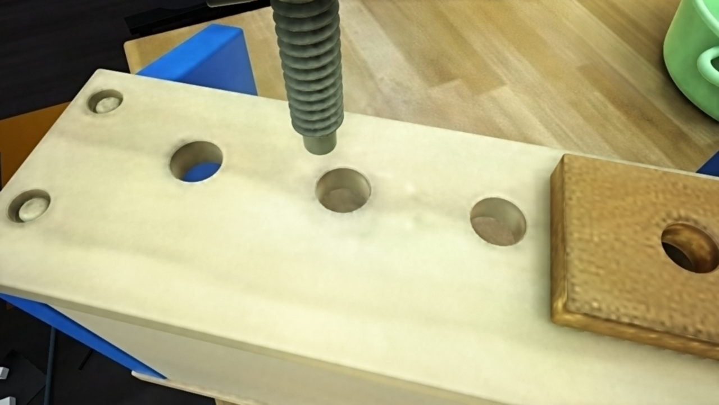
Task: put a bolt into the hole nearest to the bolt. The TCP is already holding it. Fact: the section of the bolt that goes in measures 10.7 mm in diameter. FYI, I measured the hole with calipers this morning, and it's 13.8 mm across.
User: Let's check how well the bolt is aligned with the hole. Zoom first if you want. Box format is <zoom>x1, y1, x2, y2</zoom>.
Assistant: <zoom>190, 0, 480, 290</zoom>
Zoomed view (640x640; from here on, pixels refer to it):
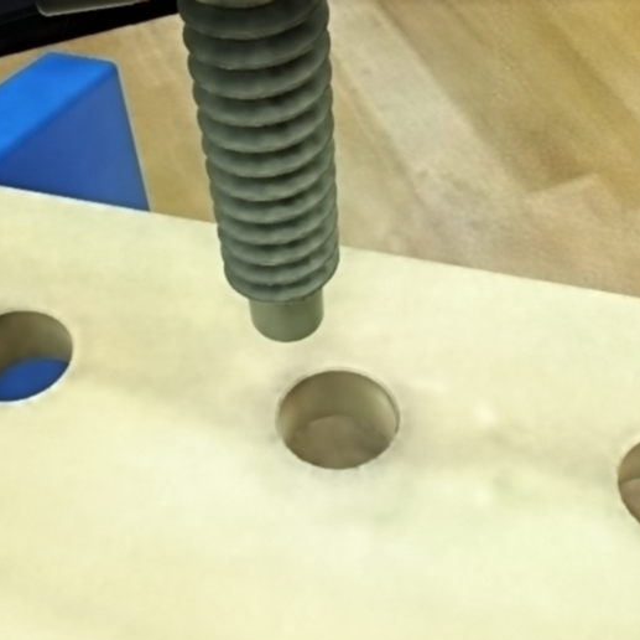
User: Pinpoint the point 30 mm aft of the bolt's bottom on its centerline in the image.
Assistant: (258, 50)
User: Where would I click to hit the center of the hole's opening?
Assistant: (337, 416)
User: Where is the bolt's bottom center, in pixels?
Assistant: (288, 317)
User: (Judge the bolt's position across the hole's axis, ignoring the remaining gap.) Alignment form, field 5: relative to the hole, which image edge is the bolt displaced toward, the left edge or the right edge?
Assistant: Left edge
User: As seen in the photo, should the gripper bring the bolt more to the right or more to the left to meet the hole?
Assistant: It should bring it more to the right.
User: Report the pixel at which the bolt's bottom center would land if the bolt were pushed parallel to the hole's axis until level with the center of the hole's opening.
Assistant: (297, 422)
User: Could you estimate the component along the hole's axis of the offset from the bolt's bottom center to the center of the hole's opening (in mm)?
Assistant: 19 mm
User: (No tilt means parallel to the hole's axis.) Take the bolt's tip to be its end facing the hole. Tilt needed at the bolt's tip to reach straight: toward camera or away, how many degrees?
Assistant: Away, 2°
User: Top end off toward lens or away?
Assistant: away
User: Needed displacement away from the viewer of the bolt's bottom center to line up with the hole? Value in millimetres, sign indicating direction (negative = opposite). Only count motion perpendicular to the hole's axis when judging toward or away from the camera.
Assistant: 0
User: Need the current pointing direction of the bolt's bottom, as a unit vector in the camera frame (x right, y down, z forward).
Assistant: [0.00, 0.57, 0.82]
